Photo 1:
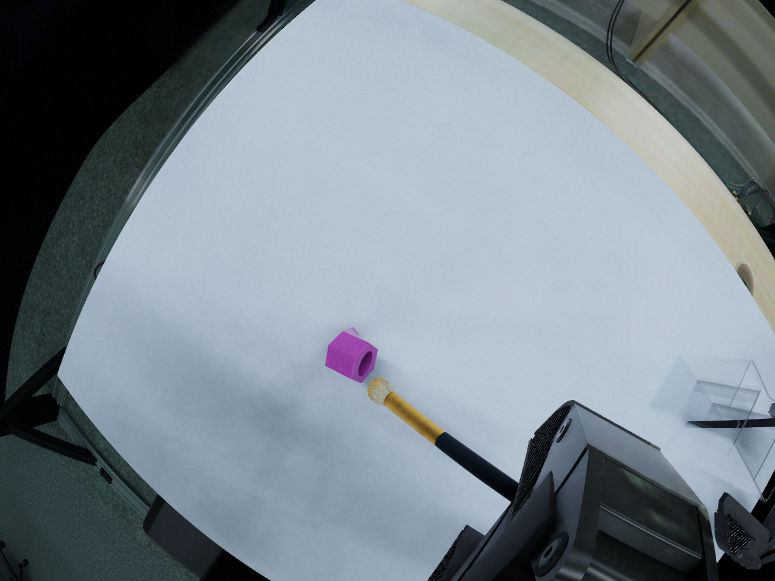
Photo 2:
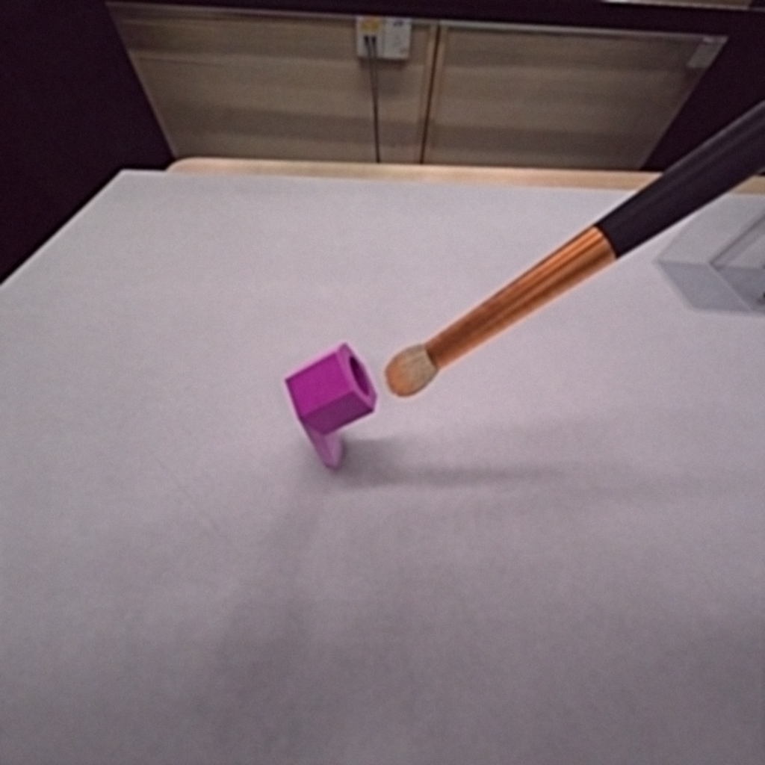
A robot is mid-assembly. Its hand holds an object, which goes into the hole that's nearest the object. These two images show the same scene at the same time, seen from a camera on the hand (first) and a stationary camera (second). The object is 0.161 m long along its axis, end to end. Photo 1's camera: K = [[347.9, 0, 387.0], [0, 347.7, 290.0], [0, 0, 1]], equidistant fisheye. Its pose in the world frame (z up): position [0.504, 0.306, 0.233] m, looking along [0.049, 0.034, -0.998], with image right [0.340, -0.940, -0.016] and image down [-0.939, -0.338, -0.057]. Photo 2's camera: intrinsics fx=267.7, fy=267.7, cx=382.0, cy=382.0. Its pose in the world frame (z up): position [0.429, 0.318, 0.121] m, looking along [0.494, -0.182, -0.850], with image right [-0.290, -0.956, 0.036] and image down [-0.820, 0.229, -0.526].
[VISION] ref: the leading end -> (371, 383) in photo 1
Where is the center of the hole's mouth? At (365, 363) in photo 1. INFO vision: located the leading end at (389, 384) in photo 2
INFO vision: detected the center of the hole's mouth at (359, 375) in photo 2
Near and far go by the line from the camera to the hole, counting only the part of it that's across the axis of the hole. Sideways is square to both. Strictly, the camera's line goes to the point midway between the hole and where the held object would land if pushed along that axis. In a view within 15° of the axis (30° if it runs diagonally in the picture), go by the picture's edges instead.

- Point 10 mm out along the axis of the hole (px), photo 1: (381, 371)
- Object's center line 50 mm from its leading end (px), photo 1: (439, 437)
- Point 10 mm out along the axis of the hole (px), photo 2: (388, 360)
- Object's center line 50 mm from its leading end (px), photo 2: (590, 251)
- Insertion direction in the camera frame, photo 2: [-0.87, 0.44, 0.21]
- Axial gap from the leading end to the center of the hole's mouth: 7.9 mm
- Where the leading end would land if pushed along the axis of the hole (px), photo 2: (364, 396)
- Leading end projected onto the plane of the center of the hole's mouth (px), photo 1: (359, 377)
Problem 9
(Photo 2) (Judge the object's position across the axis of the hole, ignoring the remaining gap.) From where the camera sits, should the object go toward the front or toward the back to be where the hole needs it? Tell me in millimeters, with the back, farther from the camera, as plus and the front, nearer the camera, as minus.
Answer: +5.2 mm
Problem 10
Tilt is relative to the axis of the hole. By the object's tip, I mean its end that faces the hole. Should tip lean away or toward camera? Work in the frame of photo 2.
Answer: toward
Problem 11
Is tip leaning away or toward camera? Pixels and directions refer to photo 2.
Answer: away
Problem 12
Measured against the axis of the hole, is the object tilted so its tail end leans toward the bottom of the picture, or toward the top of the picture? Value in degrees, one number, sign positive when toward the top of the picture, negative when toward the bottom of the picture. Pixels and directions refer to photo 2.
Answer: 7
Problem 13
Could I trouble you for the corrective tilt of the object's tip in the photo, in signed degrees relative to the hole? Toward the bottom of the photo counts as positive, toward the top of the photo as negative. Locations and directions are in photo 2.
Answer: -7°
